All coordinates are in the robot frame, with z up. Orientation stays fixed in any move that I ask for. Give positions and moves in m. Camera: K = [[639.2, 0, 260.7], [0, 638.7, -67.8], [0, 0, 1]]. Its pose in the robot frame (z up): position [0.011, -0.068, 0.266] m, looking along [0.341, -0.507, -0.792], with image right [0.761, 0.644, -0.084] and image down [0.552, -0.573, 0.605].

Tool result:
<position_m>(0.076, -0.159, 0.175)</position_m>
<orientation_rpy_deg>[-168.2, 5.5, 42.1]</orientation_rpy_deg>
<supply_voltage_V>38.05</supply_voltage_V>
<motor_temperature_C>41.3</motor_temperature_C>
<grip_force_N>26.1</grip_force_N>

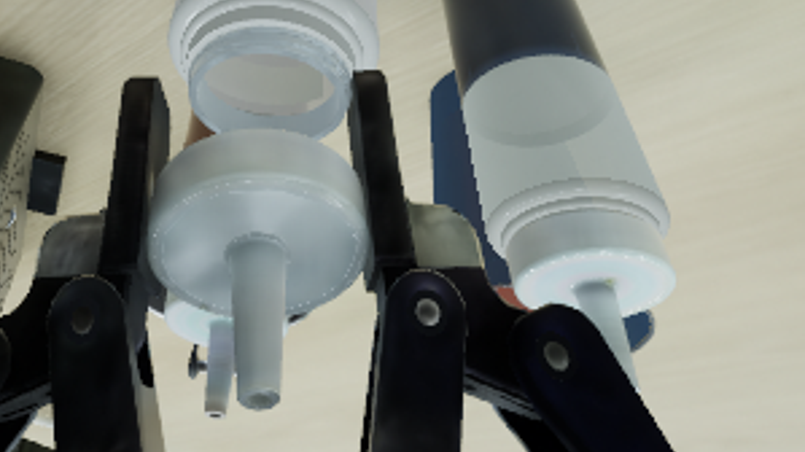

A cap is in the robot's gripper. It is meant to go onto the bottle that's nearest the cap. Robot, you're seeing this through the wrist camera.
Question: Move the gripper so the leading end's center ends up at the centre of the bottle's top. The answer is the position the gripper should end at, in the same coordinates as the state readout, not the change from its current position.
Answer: (0.074, -0.156, 0.154)
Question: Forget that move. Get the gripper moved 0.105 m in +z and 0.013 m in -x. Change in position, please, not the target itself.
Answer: (-0.013, 0.000, 0.105)
